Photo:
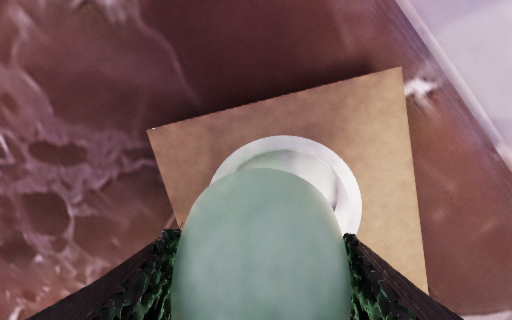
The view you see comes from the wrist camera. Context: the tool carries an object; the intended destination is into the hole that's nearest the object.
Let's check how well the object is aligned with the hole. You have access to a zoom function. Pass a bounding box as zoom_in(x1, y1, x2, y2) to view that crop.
zoom_in(140, 20, 440, 320)
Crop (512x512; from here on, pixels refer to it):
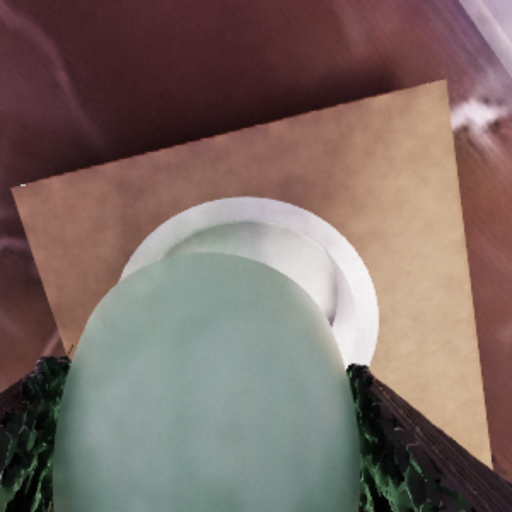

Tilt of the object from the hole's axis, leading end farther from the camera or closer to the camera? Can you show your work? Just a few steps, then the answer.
Leading end at [207, 374]
30 mm back along its center line: [204, 476]
If it were straight, that would be at [204, 465]
The difference has a component of 10.7 px farther from the camera
At about 5.01 px/mm, that's 10.7 / 5.01 = 2.1 mm
Its tail end leans asin(2.1 / 30) = 4° that way, so its leading end points closer to the camera
Answer: closer
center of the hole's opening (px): [243, 328]
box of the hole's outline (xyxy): [132, 219, 356, 427]
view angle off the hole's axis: 25 degrees
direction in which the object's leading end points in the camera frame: [0.04, -0.30, 0.95]
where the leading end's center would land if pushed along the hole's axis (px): [209, 325]
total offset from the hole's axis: 10.0 mm
